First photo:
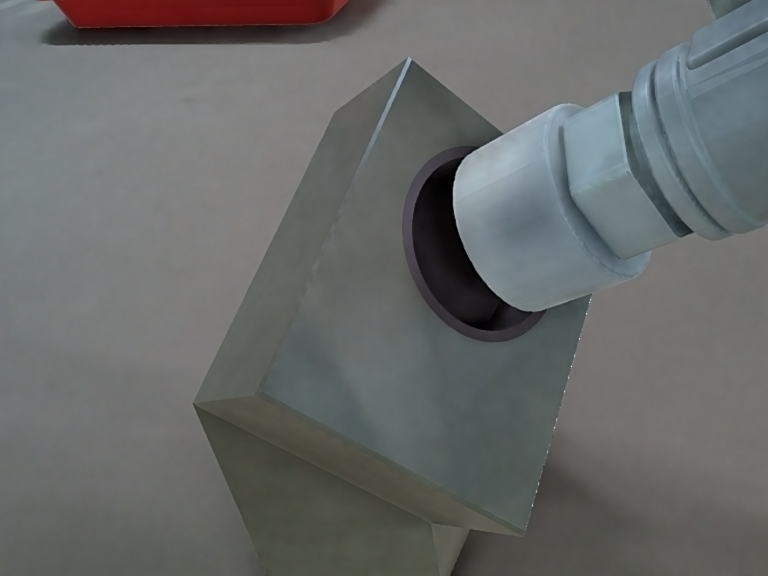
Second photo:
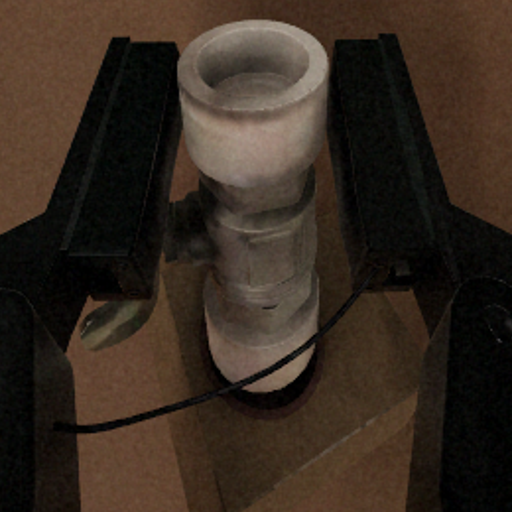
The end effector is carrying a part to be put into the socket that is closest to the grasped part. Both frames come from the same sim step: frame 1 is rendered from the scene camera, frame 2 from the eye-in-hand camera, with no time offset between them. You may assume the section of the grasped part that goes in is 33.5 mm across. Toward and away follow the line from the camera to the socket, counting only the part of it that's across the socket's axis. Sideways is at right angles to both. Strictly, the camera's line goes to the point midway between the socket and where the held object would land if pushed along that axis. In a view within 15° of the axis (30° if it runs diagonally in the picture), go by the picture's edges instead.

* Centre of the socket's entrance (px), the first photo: (485, 242)
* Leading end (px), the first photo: (509, 230)
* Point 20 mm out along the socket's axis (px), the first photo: (557, 218)
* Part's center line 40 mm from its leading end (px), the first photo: (706, 142)
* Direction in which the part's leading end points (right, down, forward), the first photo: [-0.68, 0.30, 0.67]
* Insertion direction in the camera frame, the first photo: [-0.53, 0.17, 0.83]
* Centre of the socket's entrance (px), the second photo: (263, 336)
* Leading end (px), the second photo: (263, 325)
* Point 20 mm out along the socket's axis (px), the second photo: (278, 297)
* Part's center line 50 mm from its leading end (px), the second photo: (258, 213)
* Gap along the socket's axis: 6.3 mm
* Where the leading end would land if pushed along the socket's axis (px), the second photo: (258, 337)
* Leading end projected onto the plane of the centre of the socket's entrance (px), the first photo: (489, 237)

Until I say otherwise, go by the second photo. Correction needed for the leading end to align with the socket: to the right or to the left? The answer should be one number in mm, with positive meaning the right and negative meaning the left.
1.3

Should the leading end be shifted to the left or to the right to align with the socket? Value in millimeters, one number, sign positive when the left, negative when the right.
-1.3

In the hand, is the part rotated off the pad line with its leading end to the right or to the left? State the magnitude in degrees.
Right, 1°

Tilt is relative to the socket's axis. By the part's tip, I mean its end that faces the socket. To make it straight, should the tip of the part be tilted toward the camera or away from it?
The tip should be tilted 6° toward the camera.

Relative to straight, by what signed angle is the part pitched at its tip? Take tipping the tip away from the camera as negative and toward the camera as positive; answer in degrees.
-6°

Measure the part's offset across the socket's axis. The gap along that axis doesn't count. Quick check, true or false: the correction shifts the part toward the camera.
False

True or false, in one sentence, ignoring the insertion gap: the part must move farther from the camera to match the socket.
True, it must move farther from the camera.

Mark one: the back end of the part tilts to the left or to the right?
left

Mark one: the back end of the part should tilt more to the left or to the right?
right

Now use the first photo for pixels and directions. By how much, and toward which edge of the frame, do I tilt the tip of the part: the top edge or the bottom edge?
4° toward the top edge
